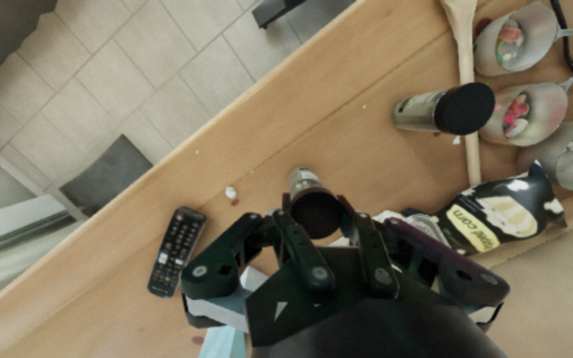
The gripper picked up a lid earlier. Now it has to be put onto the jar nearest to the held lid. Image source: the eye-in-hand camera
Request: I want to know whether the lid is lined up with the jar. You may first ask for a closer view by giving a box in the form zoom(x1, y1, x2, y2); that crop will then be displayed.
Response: zoom(260, 130, 380, 250)
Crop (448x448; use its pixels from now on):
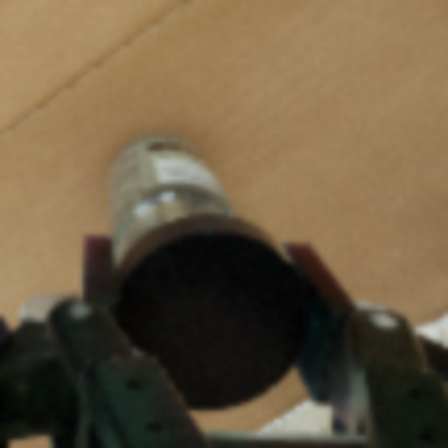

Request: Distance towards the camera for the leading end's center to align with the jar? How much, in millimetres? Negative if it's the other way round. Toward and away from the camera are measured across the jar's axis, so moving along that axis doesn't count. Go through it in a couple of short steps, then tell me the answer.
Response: Leading end at (203, 302), jar at (184, 277)
Gap along the axis ≈ 26.8 mm
Pushed straight on, it lands at (187, 255)
Its miss has a component of 20.3 px closer to the camera
Scale that way ≈ 3.46 px/mm
Offset = 20.3 / 3.46 = 5.9 mm
Answer: -5.9

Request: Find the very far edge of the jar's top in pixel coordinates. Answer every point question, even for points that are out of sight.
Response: (201, 334)

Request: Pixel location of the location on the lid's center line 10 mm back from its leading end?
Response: (210, 324)

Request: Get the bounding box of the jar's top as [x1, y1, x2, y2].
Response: [118, 214, 250, 337]

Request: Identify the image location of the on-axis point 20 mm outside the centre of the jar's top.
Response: (194, 313)

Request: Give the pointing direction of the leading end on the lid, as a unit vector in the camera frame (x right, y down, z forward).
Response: [-0.01, -0.31, 0.95]

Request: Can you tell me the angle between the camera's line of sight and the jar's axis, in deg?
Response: 26 degrees
